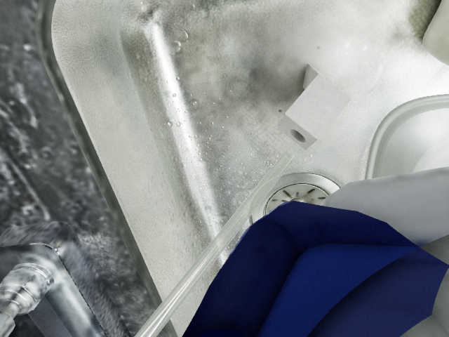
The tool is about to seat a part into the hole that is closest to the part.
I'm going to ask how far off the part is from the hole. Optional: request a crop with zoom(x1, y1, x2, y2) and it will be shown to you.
zoom(240, 100, 340, 200)
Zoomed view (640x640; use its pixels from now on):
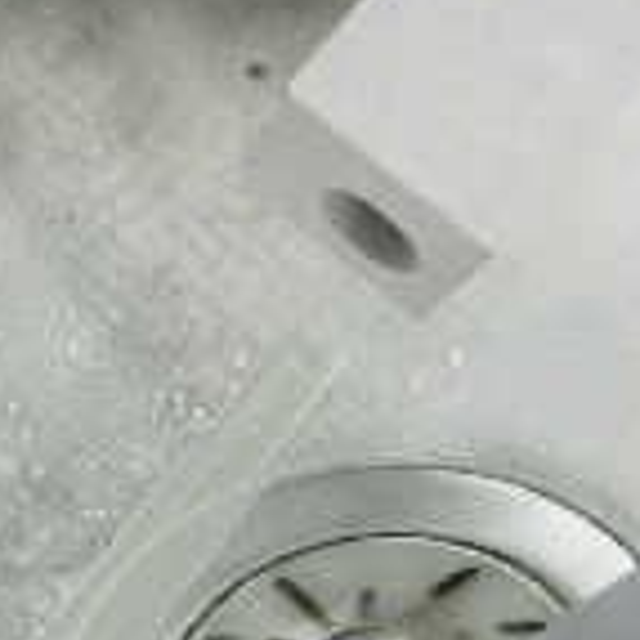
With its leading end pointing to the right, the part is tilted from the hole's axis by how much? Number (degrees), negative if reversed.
-1
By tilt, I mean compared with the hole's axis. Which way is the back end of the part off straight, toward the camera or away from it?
Toward the camera, by 16°.
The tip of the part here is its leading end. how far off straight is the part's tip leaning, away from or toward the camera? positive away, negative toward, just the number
+16°
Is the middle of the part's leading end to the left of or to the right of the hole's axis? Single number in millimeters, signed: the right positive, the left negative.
5
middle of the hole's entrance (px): (368,230)
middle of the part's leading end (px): (317,355)
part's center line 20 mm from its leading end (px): (228,465)
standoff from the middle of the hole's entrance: 17 mm
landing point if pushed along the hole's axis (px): (400,255)
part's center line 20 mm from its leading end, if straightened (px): (216,475)
